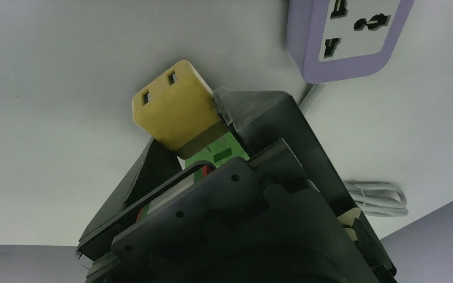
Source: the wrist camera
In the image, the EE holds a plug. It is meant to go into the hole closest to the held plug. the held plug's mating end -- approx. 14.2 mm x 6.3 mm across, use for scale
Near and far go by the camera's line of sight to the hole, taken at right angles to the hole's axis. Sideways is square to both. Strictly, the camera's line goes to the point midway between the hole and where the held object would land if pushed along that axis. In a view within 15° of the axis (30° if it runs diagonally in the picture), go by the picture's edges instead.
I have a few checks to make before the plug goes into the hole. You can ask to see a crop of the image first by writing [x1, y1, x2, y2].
[150, 70, 250, 170]
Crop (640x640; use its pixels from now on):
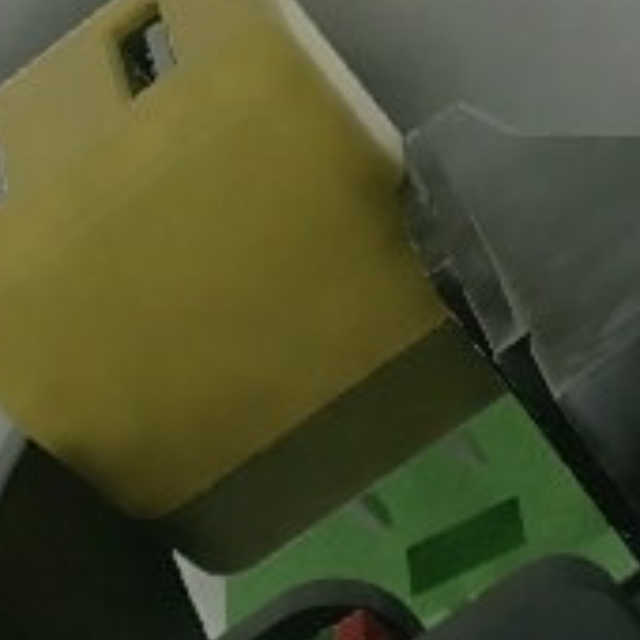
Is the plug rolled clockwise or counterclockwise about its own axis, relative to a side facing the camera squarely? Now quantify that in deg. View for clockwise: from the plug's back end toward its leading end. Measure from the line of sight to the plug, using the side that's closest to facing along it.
Clockwise, 16°
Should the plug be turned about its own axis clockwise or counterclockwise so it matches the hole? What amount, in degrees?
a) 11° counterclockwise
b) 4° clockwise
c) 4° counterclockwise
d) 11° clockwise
d
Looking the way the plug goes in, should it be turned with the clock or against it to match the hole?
With it
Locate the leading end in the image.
[433, 491]
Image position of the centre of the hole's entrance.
[464, 546]
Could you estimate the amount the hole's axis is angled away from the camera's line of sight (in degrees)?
46°
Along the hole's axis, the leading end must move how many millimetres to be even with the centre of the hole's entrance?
8.8 mm
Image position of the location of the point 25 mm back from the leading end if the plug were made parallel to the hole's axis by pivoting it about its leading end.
[302, 360]
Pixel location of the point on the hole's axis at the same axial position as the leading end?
[423, 506]
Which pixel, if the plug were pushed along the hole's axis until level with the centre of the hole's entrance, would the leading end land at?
[473, 532]
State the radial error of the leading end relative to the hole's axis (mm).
1.9 mm
